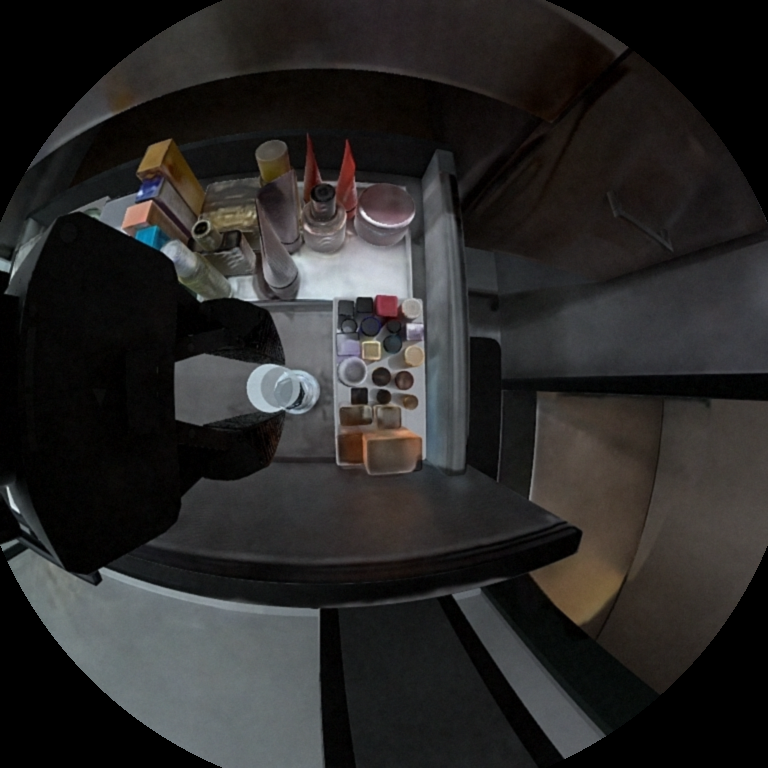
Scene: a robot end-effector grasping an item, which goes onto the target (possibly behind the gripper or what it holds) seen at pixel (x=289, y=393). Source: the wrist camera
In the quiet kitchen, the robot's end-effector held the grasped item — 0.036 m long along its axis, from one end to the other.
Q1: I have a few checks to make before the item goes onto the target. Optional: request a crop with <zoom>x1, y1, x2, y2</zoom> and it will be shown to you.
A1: <zoom>250, 340, 350, 440</zoom>
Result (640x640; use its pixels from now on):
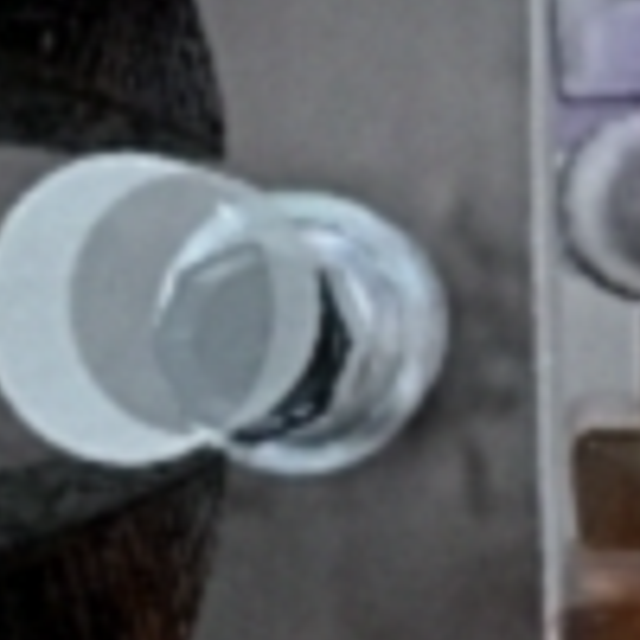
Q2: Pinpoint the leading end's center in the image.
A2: (192, 303)
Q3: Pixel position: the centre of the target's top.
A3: (250, 343)
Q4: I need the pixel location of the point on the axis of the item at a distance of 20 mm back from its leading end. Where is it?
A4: (156, 306)
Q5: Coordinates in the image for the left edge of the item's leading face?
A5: (68, 303)
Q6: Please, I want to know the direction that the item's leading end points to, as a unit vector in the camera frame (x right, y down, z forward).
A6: [-0.16, 0.00, 0.99]
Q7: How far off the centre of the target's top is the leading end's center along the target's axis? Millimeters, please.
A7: Can't tell exactly when looking along the axis: about 6 to 30 mm. A look from the side would help.
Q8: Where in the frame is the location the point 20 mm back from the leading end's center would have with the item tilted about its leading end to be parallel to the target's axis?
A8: (158, 307)
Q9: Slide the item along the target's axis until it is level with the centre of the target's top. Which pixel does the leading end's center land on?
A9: (210, 302)
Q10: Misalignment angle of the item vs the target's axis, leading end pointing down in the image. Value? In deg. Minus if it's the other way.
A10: 0
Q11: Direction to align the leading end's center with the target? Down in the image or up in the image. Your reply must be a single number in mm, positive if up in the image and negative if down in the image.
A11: -5.1
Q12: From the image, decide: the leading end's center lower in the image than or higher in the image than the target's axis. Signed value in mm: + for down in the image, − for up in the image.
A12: -5.1
